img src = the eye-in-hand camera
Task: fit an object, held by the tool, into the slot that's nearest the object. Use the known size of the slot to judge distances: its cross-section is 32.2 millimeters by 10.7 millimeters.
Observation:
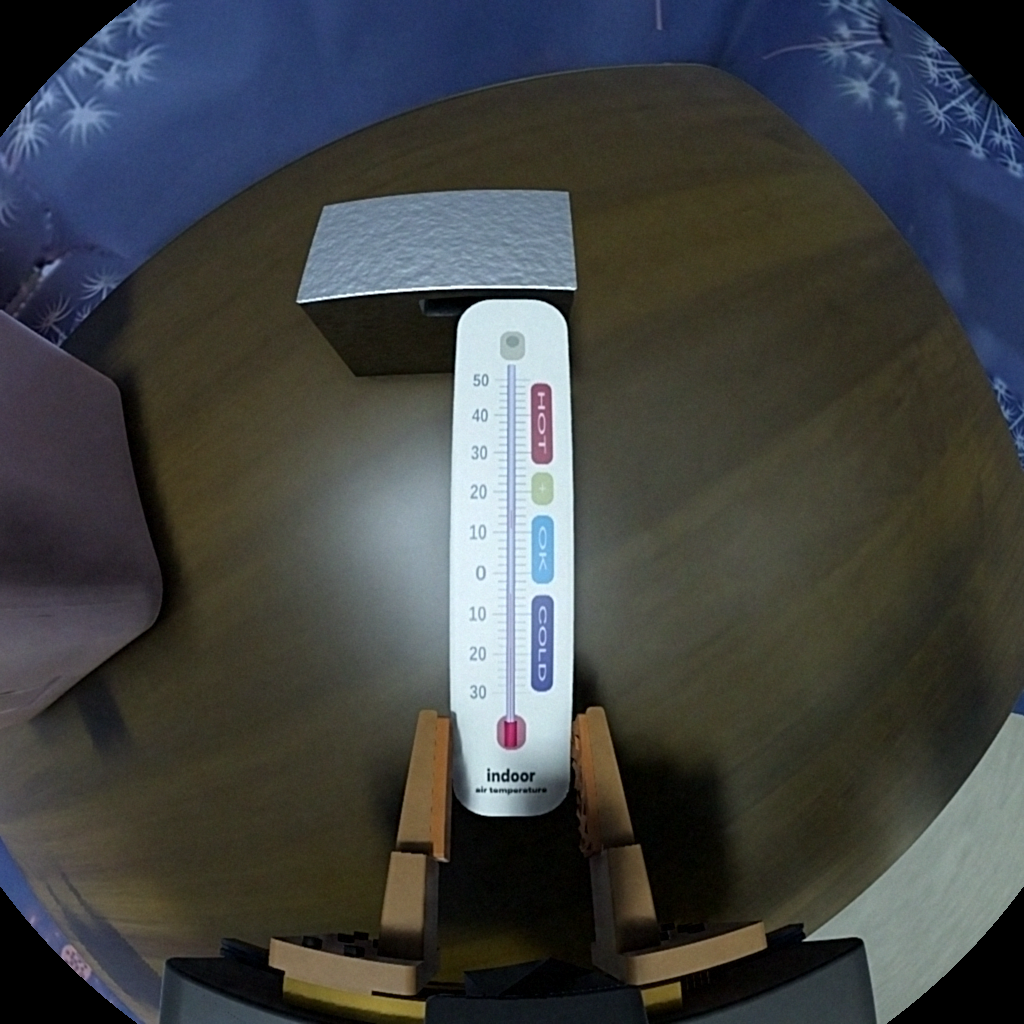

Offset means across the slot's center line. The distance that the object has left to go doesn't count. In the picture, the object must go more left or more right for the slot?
More left
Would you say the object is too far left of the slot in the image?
No
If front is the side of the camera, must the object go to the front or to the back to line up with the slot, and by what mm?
To the back, 4.6 mm.
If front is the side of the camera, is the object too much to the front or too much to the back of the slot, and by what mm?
Too much to the front, 4.6 mm.
